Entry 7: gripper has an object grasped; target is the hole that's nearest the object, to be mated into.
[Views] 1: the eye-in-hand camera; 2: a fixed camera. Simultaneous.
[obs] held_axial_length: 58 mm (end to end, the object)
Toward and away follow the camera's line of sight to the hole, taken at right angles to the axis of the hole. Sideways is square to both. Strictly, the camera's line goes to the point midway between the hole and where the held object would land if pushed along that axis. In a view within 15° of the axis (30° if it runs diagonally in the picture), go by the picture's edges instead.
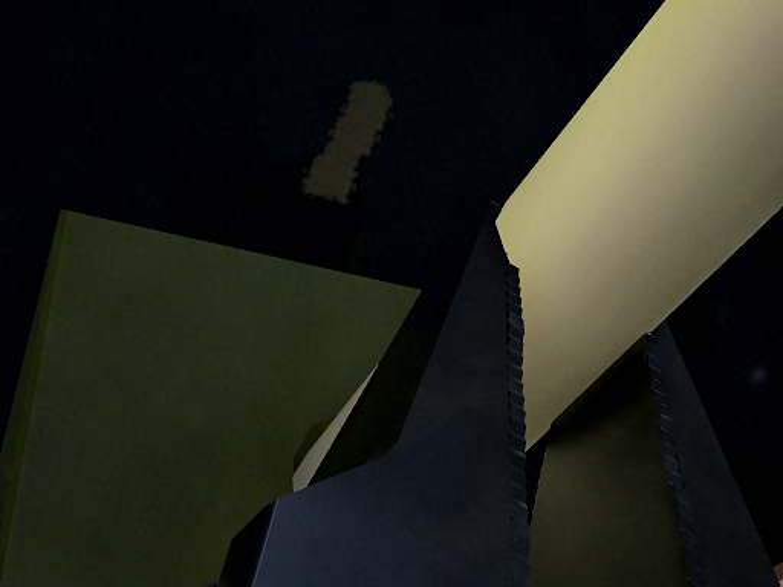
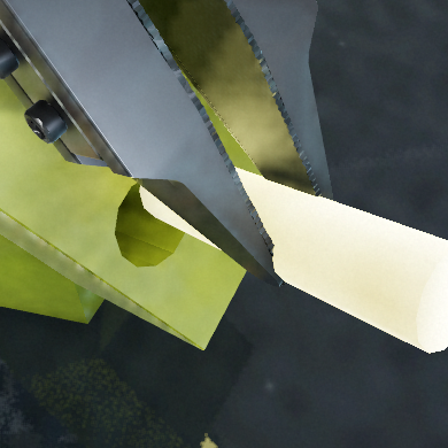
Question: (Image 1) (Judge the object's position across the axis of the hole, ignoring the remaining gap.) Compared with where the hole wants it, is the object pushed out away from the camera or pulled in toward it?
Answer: Pulled in
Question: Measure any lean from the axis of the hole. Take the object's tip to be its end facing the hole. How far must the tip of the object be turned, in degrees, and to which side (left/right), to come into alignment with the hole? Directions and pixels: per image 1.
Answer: 5 degrees, right
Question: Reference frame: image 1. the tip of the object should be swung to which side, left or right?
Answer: right
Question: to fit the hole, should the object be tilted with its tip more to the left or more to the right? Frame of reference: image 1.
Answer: right
